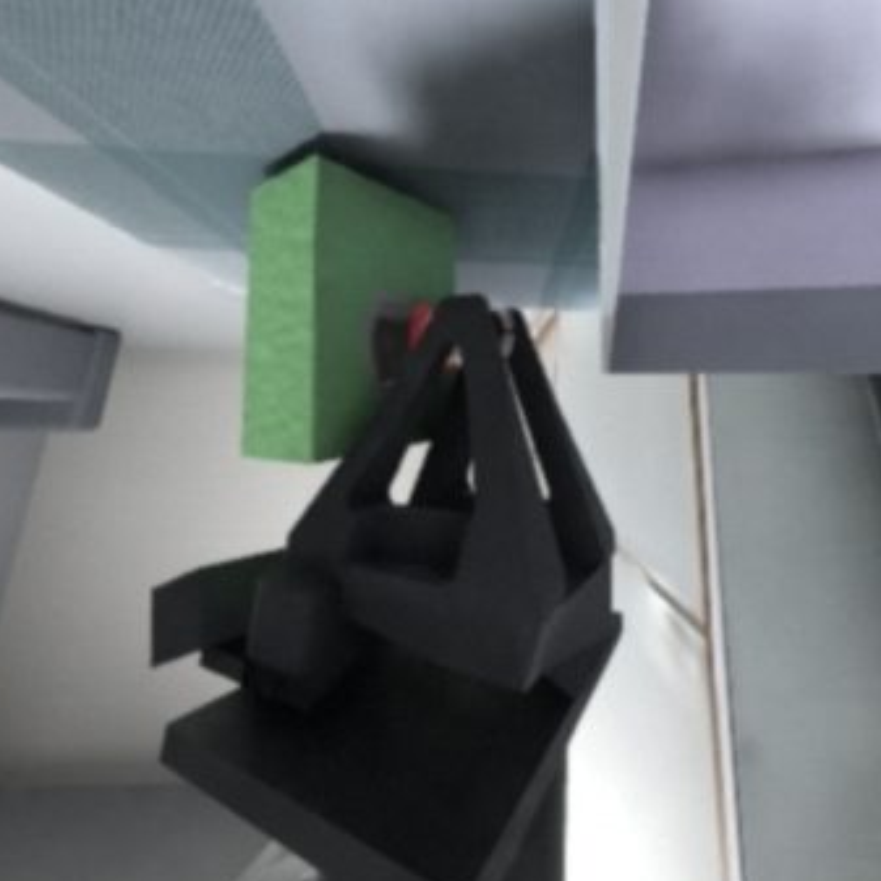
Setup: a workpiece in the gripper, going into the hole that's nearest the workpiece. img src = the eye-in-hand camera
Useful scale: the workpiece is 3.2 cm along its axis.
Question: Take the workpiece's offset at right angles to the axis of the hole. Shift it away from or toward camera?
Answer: Toward
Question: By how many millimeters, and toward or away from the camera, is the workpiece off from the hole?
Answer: 6.2 mm away from the camera.
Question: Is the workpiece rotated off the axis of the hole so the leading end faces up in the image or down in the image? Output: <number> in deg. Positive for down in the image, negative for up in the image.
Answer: 0
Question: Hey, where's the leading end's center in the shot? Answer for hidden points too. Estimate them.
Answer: x=430, y=340
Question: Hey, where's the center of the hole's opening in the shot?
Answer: x=403, y=343
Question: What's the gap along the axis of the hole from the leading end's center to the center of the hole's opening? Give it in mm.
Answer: 6.2 mm
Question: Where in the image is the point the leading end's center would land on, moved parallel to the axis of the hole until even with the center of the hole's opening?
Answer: x=417, y=342
